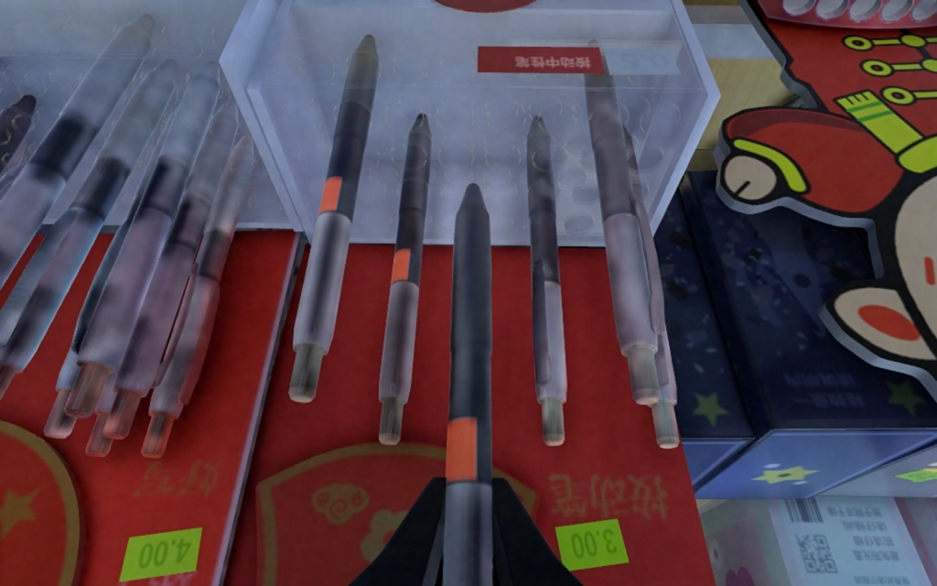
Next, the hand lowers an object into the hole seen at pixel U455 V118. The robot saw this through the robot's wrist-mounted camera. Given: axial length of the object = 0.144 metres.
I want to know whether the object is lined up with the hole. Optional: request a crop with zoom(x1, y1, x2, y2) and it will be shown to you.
zoom(340, 70, 550, 280)
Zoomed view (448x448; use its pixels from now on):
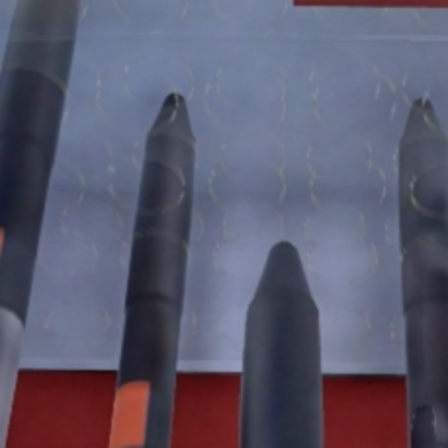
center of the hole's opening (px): (245, 104)
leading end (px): (283, 246)
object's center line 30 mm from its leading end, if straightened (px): (281, 409)
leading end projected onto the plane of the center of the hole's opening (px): (285, 120)
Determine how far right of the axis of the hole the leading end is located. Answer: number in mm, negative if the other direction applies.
+6.4
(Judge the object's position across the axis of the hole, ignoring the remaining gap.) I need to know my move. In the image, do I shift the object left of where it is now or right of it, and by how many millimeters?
Left of it, 6.4 mm
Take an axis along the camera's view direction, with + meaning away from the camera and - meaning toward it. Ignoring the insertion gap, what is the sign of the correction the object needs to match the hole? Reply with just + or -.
-
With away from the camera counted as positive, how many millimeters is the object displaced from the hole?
2.9 mm
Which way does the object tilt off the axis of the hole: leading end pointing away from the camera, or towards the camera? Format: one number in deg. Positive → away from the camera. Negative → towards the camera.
0
